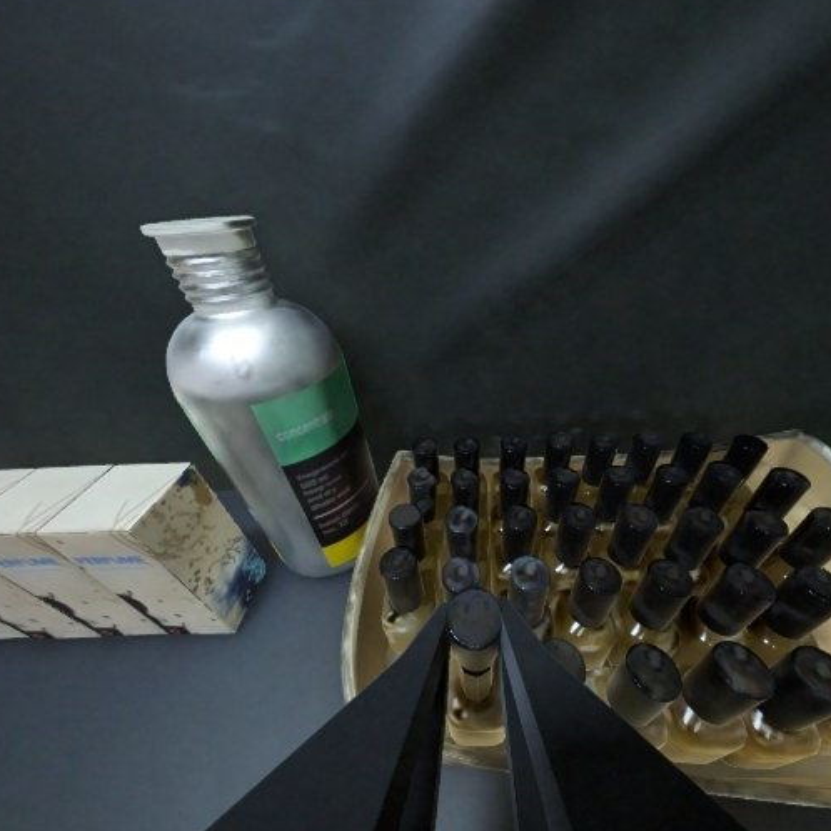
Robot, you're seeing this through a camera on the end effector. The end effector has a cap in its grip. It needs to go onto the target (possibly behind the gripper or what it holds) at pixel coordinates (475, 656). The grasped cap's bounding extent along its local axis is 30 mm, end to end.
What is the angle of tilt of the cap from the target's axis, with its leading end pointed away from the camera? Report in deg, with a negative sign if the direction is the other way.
8
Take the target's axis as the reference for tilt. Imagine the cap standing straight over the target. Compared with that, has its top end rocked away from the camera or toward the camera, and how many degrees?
Toward the camera, 8 degrees.
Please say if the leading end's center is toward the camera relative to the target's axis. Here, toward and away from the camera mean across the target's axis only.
No
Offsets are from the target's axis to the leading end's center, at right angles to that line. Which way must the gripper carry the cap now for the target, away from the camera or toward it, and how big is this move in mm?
Toward the camera, 2.6 mm.
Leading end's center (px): x=475, y=643
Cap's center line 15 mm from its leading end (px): x=474, y=630
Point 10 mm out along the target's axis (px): x=475, y=643
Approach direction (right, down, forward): [0.05, 0.79, 0.61]
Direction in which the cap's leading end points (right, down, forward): [0.05, 0.70, 0.71]
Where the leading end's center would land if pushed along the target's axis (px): x=475, y=647
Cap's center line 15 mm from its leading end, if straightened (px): x=474, y=622
